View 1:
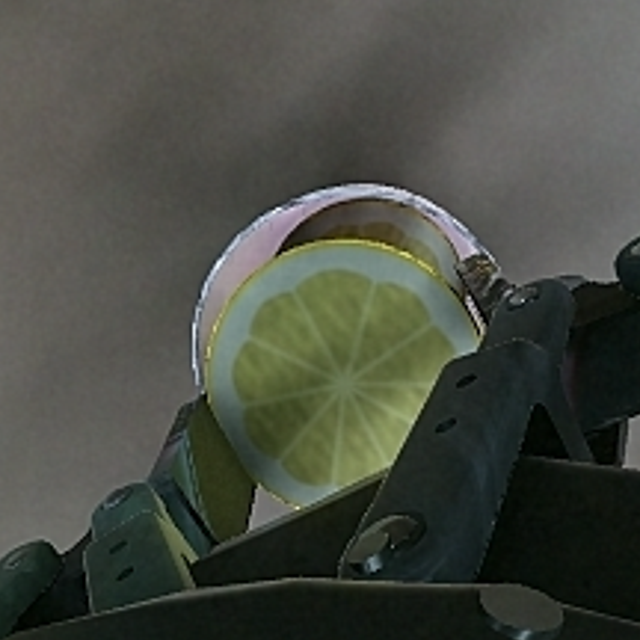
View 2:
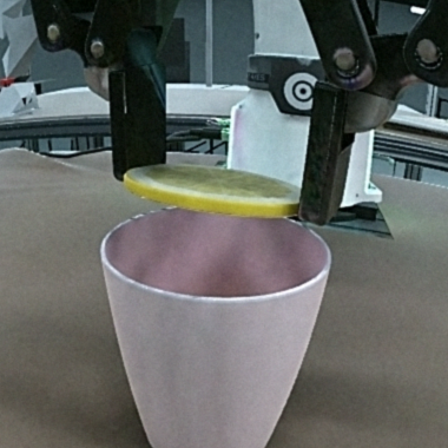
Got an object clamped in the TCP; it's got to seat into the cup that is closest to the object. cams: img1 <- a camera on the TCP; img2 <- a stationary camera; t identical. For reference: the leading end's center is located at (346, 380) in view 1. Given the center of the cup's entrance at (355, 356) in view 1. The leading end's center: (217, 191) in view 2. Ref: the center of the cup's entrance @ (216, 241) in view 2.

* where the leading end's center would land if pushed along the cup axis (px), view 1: (352, 355)
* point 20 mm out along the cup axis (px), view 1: (348, 387)
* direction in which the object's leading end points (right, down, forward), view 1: [0.17, -0.09, 0.98]
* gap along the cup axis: 17 mm
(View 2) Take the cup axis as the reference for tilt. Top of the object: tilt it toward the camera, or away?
Toward
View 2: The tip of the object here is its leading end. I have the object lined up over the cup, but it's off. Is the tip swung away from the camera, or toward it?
Toward the camera.
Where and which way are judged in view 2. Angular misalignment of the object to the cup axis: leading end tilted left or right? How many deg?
left, 5.4°
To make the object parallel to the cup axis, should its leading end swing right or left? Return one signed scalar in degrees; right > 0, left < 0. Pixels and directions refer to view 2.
5.4
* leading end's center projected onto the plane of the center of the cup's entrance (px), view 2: (215, 240)
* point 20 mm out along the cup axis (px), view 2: (218, 181)
